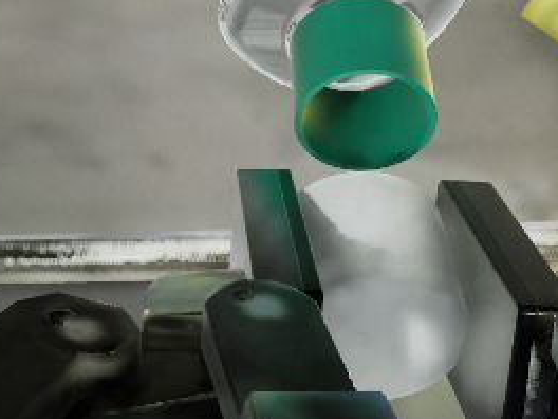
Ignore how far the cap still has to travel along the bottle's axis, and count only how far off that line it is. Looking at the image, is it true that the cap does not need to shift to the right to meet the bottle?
No
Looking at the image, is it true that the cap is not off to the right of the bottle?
Yes
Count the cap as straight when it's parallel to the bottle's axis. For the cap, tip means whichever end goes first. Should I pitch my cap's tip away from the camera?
No.
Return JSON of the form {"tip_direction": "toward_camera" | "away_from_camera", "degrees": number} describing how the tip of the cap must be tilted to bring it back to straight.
{"tip_direction": "toward_camera", "degrees": 5}
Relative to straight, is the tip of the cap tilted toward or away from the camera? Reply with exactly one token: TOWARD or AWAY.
AWAY
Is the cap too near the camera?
No
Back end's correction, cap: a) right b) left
b
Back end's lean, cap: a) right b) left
a
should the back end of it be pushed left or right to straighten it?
left
